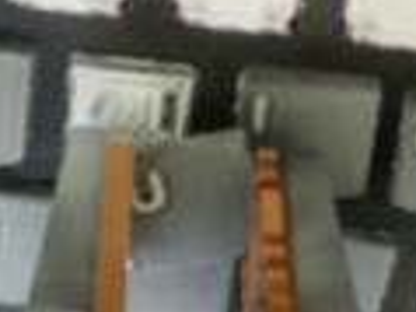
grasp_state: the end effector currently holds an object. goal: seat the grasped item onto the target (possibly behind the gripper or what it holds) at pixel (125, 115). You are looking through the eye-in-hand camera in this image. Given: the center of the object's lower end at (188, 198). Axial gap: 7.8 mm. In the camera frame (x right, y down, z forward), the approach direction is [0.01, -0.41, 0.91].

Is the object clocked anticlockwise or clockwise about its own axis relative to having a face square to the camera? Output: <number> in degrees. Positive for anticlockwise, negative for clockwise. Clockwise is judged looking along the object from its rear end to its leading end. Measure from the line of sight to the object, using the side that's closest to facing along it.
12.0
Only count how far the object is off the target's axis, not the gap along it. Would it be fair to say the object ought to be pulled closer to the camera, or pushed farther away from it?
pulled
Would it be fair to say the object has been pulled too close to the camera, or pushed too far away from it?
pushed
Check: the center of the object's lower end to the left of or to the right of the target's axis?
Right
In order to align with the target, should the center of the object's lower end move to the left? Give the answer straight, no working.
Yes
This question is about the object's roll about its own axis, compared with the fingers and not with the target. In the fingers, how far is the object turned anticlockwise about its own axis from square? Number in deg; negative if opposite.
17.8
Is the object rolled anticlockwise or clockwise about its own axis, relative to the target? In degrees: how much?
17.8° anticlockwise
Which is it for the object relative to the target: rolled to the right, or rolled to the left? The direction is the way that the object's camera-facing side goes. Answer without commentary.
Left
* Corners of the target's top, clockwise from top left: (69, 57), (193, 70), (180, 172), (59, 160)
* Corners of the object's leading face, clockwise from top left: (105, 151), (243, 127), (269, 244), (135, 266)
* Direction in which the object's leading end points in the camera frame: [0.00, -0.41, 0.91]
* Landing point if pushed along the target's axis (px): (189, 160)
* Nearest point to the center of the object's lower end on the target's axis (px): (122, 152)
